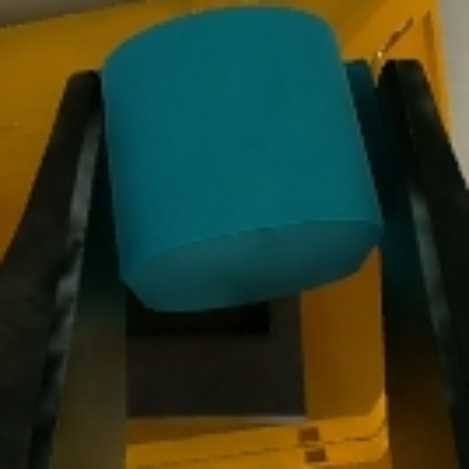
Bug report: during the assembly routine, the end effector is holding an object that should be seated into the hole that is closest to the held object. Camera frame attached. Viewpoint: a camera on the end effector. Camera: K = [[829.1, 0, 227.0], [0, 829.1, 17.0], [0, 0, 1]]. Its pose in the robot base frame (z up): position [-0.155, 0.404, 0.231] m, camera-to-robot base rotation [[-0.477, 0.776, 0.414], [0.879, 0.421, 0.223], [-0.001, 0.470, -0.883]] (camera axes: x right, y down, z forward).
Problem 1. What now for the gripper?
Tilt the object's rear end 5 deg toward the top of the picture, pivoting on its leading end. Twist it 9 deg clockwise, as seen from its rear end. Shift the object 15.3 mm to the left and 9.0 mm toward the top of the picture. Then push it straight in.
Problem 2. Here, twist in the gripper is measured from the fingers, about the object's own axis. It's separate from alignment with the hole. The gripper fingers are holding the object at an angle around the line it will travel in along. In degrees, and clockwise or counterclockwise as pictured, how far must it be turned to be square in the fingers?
9 degrees, clockwise
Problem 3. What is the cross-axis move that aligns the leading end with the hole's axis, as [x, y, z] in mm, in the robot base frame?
[3.8, -15.4, -8.0]
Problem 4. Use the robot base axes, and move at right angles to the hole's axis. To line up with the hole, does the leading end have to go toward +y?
no
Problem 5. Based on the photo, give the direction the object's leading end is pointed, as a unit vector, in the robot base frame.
[0.70, 0.41, -0.58]
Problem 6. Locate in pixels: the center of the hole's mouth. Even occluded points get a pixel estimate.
(191, 264)
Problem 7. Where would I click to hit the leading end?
(240, 221)
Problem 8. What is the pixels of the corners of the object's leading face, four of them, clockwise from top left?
(191, 153), (262, 141), (292, 296), (215, 310)
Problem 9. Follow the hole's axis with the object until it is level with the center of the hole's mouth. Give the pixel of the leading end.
(247, 297)
